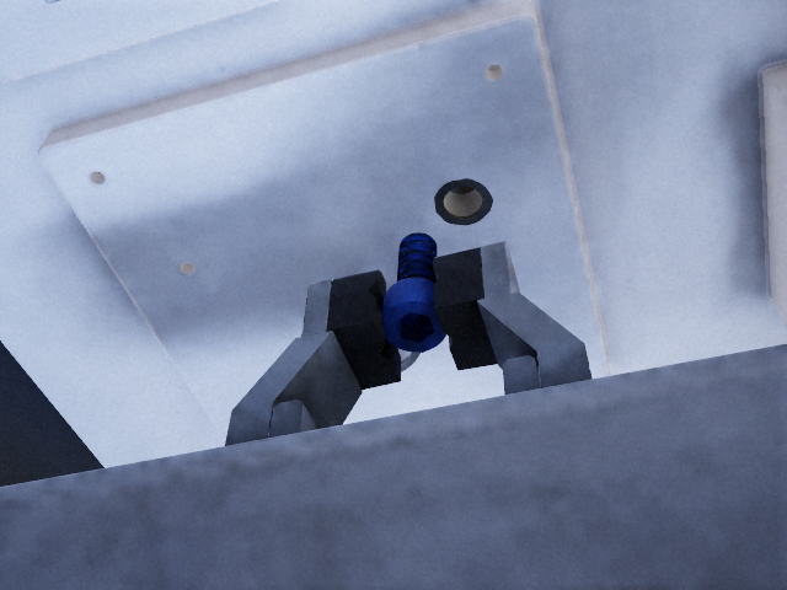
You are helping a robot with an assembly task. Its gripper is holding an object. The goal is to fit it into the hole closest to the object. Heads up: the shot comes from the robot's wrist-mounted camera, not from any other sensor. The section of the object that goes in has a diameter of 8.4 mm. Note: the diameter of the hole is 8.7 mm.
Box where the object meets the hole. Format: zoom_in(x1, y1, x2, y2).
zoom_in(310, 160, 510, 360)
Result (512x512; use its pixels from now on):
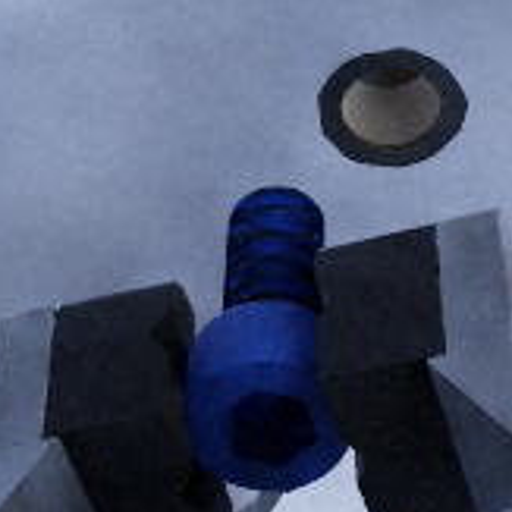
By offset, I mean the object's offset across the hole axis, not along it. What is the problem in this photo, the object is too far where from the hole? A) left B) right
A
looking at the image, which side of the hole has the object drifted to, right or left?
left
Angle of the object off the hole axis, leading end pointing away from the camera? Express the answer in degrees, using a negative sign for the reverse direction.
4
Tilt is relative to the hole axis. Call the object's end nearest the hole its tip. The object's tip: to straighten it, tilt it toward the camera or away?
Toward, by 4°.
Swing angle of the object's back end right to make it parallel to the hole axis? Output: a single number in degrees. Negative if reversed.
2
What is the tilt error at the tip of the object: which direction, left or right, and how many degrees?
Right, 2°
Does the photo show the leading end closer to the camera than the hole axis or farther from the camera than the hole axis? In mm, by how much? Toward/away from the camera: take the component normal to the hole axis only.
3.3 mm farther
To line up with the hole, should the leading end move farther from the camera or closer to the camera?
Closer
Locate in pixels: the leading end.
(276, 223)
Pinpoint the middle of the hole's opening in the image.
(391, 110)
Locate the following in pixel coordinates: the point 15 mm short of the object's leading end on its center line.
(268, 327)
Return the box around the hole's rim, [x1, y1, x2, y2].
[341, 68, 441, 150]
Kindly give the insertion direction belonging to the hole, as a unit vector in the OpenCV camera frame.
[0.03, -0.65, 0.76]
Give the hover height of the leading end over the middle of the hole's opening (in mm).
11.6
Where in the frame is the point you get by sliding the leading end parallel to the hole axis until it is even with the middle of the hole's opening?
(277, 144)
